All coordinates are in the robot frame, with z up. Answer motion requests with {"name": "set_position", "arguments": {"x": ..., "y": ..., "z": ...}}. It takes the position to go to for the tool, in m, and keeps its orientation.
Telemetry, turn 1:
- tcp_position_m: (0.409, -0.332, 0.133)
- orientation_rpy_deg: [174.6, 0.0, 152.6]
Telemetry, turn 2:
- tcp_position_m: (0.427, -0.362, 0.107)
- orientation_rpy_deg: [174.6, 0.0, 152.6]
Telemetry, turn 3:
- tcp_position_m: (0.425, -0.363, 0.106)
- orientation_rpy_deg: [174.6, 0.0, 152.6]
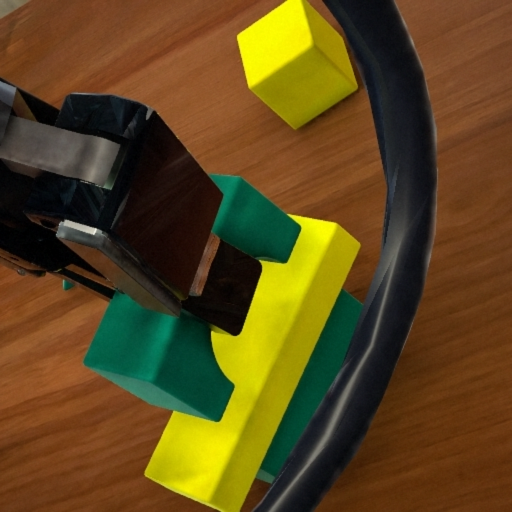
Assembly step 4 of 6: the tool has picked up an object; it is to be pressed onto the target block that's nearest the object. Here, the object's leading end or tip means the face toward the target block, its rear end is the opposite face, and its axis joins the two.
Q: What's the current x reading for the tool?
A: 0.425

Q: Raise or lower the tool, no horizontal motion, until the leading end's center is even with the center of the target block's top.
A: {"name": "set_position", "arguments": {"x": 0.425, "y": -0.363, "z": 0.087}}

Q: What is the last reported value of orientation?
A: [174.6, 0.0, 152.6]
